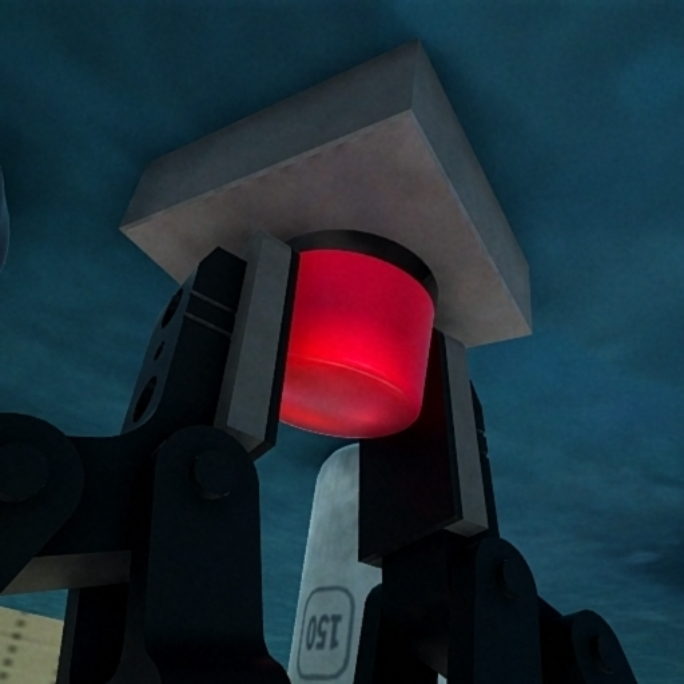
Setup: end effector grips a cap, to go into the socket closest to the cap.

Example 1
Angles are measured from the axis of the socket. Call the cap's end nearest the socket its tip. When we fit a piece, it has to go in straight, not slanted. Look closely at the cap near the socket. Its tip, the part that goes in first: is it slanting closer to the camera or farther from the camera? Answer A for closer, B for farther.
A
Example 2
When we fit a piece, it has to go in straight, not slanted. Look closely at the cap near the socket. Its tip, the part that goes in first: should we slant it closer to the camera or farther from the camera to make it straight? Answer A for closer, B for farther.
B
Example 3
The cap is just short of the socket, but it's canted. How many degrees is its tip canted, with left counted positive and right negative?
-3°
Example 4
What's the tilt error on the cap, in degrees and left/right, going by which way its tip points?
3° right
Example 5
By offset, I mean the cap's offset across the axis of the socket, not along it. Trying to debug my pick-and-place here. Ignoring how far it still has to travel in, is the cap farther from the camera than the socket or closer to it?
Closer
